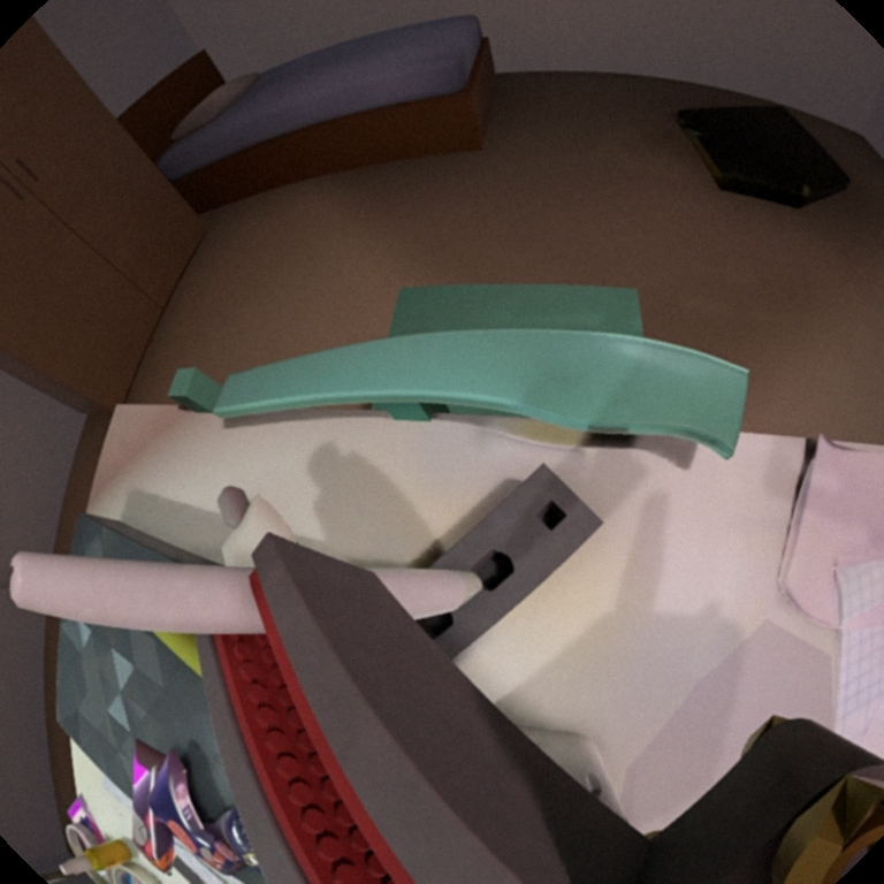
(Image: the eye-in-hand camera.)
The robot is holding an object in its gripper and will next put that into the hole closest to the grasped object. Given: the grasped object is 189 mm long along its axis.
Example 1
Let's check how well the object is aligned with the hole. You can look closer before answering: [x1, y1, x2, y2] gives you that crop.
[400, 470, 540, 610]
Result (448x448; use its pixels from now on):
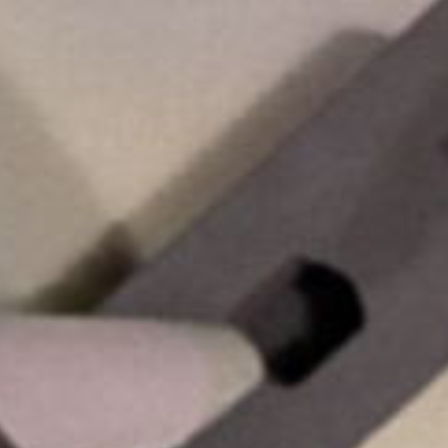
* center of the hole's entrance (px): (295, 320)
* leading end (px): (227, 377)
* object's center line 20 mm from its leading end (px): (161, 386)
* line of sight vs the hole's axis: 6°
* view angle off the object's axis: 19°
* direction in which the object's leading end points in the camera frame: [0.40, 0.29, 0.87]
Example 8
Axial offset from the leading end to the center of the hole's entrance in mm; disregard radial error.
Hard to tell when looking along the axis: probably 1 to 18 mm. A side view would help.
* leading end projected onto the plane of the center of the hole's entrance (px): (243, 376)
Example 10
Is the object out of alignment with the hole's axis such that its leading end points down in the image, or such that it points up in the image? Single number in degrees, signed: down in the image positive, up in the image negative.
-2
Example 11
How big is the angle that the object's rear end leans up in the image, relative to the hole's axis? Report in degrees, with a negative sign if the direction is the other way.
-2
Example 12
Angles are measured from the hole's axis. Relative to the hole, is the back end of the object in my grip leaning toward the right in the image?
No
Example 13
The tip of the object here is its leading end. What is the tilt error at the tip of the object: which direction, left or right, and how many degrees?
Right, 10°
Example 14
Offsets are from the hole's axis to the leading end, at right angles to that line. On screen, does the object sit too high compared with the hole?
No
